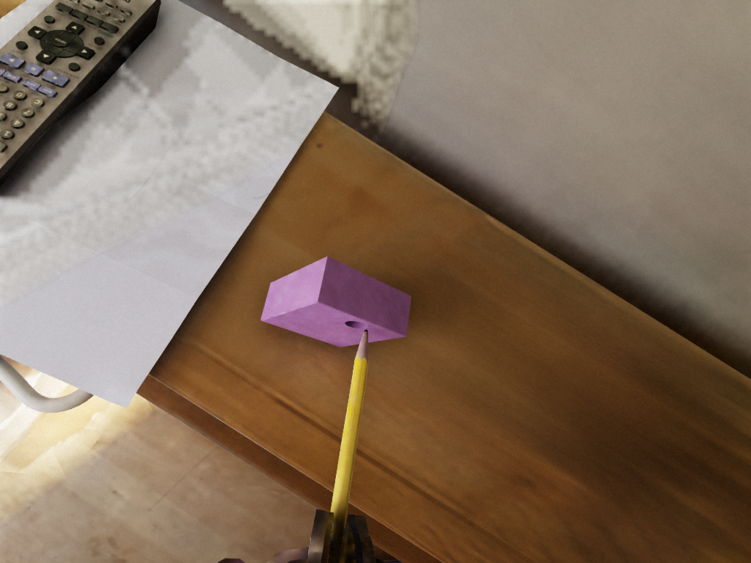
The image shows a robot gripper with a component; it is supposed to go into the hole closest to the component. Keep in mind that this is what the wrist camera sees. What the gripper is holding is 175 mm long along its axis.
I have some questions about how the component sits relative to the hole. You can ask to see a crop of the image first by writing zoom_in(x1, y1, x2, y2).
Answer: zoom_in(330, 290, 430, 390)
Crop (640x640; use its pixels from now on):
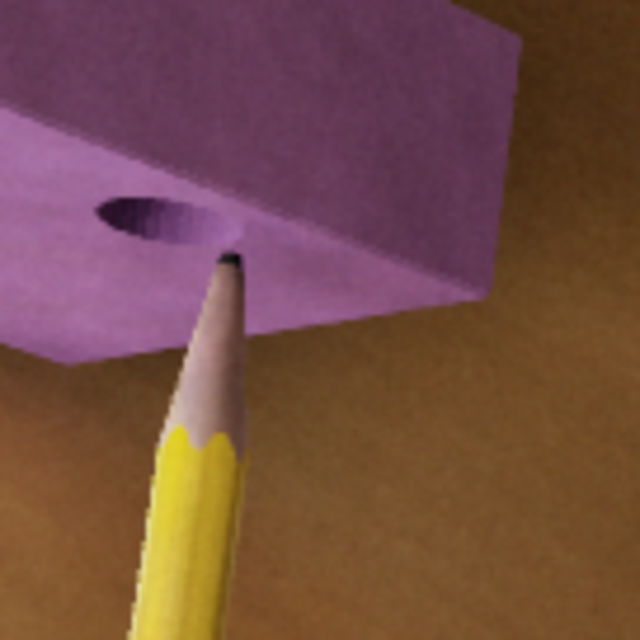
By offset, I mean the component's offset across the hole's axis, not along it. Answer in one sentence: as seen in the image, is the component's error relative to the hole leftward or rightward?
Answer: Its error is rightward.
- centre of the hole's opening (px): (170, 222)
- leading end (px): (232, 251)
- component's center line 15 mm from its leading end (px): (203, 431)
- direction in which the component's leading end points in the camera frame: [0.14, -0.88, 0.45]
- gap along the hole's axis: 1 mm
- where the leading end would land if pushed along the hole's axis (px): (235, 234)
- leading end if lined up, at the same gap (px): (167, 239)
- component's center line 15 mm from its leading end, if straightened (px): (202, 434)
